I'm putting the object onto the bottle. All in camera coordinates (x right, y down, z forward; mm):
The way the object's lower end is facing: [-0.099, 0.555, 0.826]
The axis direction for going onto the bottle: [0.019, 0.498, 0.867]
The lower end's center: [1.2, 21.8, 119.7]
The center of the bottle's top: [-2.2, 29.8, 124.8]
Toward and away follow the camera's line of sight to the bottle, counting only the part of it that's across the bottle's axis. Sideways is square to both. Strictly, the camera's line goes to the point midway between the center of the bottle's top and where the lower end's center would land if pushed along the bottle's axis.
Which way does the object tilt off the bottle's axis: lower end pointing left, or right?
left

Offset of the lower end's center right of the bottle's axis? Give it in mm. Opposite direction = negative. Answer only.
+4

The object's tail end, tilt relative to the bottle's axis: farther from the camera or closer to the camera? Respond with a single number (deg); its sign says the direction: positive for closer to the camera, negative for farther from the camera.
-4

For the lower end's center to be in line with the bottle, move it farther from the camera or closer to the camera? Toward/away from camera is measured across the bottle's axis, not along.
closer
